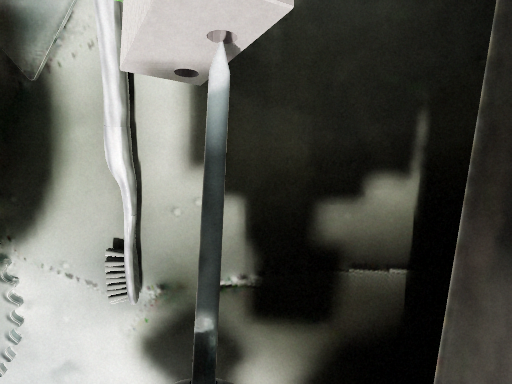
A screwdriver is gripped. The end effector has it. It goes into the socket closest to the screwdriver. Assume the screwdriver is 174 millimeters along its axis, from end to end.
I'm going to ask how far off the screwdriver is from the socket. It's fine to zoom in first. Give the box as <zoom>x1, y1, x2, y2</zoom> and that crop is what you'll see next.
<zoom>130, 0, 310, 180</zoom>
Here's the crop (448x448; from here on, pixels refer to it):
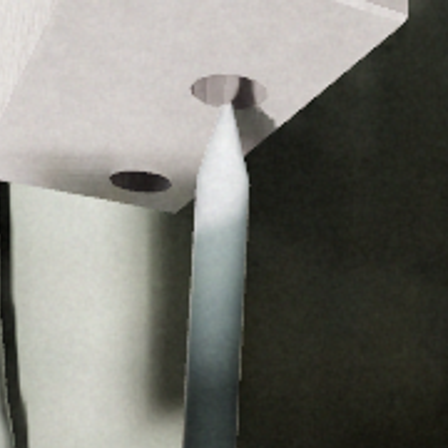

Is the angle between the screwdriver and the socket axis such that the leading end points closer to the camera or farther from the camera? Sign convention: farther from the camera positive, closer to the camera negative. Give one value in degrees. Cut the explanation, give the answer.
7

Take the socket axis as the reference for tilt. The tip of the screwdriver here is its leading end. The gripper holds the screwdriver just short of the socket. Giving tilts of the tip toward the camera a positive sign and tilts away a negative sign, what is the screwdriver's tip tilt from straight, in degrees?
-7°

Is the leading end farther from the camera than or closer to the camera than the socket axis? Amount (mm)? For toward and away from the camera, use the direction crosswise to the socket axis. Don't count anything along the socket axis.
Closer, 3.5 mm

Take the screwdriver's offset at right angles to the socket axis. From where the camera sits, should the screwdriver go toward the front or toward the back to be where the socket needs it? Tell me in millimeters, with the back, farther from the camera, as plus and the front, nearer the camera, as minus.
+3.5 mm

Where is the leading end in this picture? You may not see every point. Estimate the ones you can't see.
[226, 106]

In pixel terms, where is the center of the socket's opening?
[229, 92]

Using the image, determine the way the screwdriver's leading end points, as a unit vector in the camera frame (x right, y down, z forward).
[0.03, -0.98, 0.18]

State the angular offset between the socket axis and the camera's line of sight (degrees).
65°

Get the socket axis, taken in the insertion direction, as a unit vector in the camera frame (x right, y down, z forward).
[0.03, -1.00, 0.06]

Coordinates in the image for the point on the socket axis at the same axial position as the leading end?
[228, 121]

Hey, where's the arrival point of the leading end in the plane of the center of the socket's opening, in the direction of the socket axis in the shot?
[228, 76]

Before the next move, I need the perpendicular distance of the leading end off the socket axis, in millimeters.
3.5 mm
